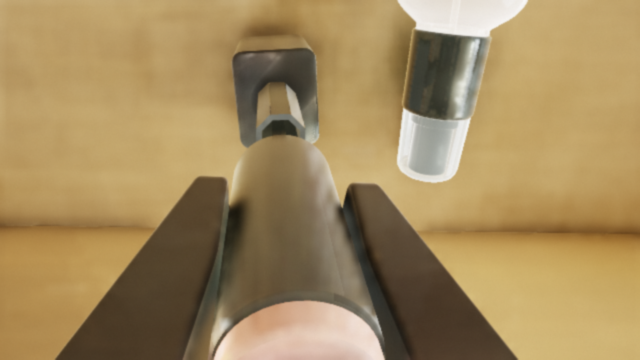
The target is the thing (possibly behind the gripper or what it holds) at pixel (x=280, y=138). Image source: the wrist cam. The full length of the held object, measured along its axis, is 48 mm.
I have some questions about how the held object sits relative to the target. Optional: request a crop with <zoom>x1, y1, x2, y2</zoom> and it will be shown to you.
<zoom>140, 30, 470, 360</zoom>
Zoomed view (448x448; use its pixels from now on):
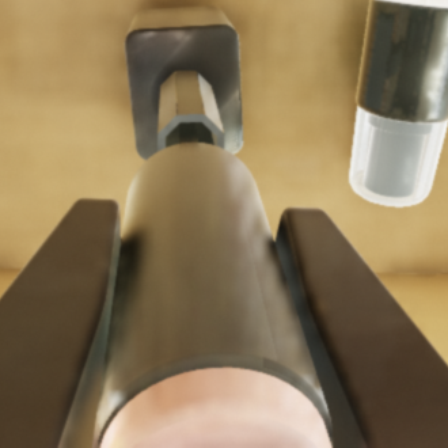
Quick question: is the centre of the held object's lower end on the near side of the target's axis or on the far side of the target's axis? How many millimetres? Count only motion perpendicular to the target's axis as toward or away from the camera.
Near side, 3 mm
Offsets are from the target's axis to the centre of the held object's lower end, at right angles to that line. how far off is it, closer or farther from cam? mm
closer, 3 mm
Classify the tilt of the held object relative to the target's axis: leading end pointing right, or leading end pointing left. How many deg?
0°
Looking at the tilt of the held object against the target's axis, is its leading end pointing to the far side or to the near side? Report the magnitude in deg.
0°
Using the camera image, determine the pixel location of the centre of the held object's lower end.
[193, 205]
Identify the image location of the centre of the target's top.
[191, 147]
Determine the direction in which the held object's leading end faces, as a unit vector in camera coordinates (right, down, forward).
[-0.11, -0.39, 0.91]
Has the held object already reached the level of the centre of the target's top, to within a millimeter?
No
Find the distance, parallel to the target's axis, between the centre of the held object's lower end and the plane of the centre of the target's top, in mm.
34 mm
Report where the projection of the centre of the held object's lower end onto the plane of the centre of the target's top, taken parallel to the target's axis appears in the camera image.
[187, 130]
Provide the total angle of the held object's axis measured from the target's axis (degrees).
0°
